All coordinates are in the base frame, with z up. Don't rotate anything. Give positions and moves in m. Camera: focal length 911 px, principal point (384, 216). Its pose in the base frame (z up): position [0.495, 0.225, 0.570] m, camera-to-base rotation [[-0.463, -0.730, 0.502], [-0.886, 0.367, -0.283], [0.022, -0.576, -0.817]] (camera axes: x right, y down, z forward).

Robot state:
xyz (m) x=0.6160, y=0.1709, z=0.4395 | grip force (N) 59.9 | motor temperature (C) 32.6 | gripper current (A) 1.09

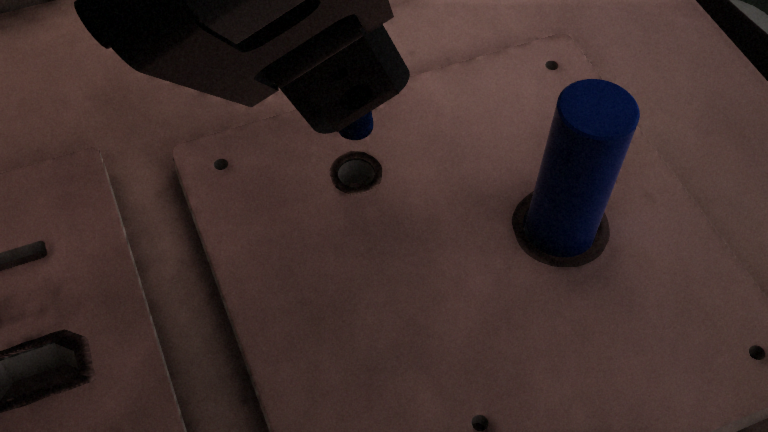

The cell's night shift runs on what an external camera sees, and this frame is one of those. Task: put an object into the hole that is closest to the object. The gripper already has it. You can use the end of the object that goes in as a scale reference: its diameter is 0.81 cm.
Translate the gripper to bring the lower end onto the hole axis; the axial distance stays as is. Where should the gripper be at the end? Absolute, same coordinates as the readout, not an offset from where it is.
x=0.6156, y=0.1710, z=0.4395
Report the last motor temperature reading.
32.6 C
